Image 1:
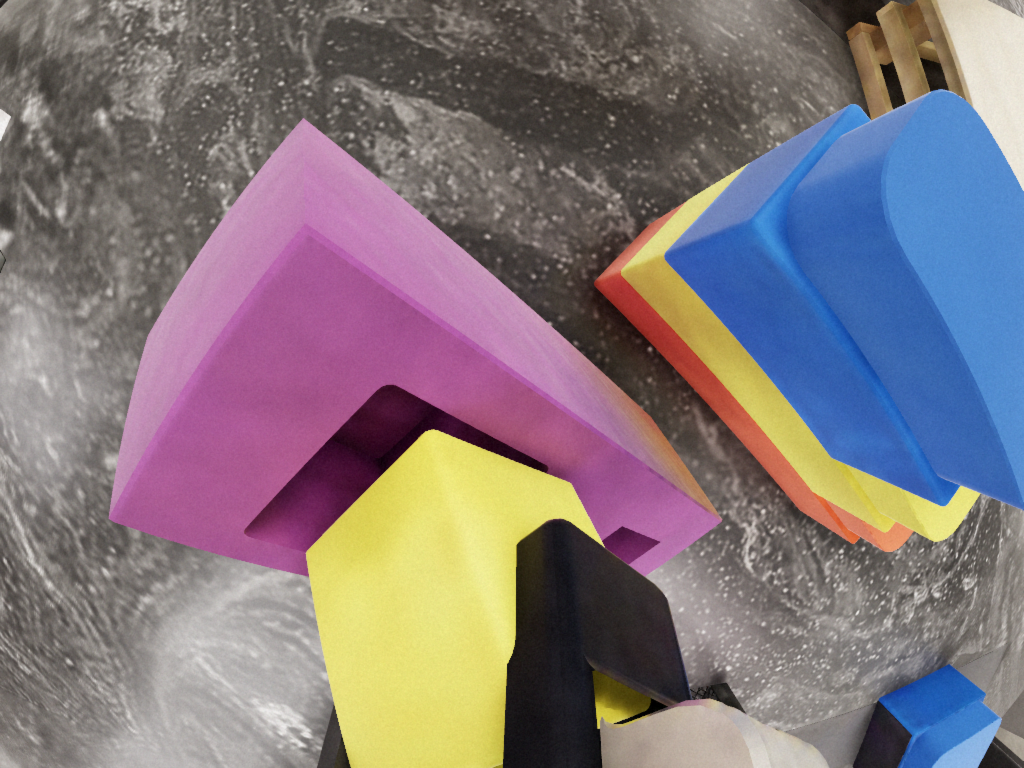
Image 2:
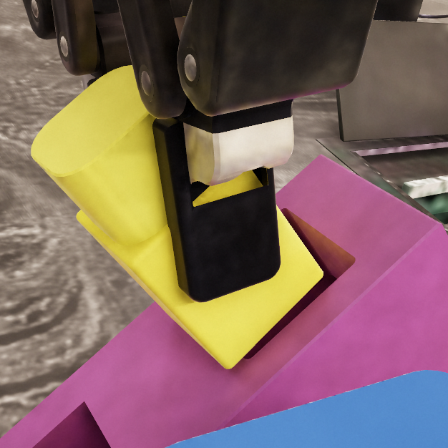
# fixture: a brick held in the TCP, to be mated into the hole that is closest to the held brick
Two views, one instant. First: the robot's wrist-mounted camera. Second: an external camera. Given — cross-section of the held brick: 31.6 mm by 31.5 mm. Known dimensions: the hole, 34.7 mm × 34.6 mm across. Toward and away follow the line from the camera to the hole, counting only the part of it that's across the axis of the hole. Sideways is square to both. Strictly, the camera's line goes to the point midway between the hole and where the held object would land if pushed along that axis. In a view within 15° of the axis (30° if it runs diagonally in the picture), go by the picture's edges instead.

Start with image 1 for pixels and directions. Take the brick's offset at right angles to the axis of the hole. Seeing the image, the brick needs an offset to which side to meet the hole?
The left
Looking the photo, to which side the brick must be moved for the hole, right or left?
Left
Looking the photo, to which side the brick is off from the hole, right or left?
Right
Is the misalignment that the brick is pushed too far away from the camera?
Yes
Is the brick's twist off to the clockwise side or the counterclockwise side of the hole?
counterclockwise
